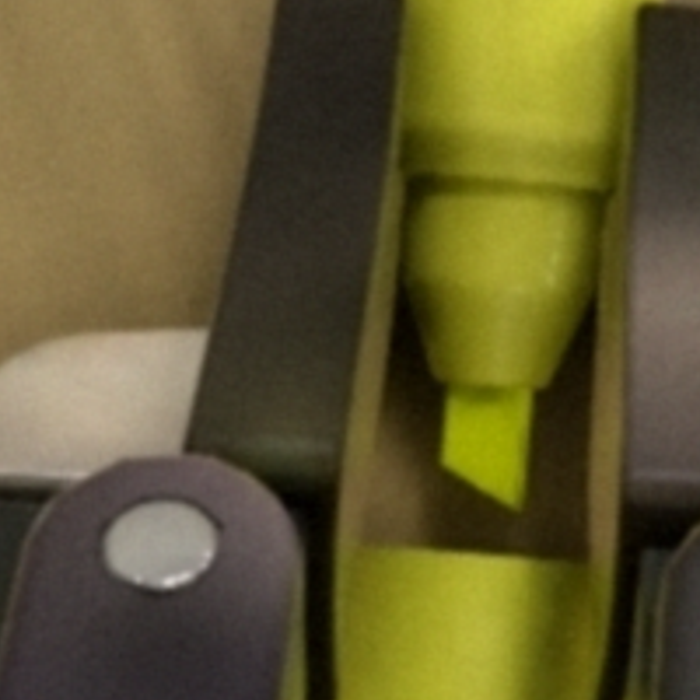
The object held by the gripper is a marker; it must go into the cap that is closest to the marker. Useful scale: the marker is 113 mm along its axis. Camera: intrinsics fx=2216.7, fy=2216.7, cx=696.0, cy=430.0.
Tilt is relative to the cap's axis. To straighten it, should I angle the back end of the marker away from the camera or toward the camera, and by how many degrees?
Away from the camera, 8 degrees
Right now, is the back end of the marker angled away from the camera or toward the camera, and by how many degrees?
Toward the camera, 8 degrees
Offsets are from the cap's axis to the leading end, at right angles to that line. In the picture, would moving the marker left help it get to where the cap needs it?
Yes
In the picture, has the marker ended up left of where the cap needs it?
No
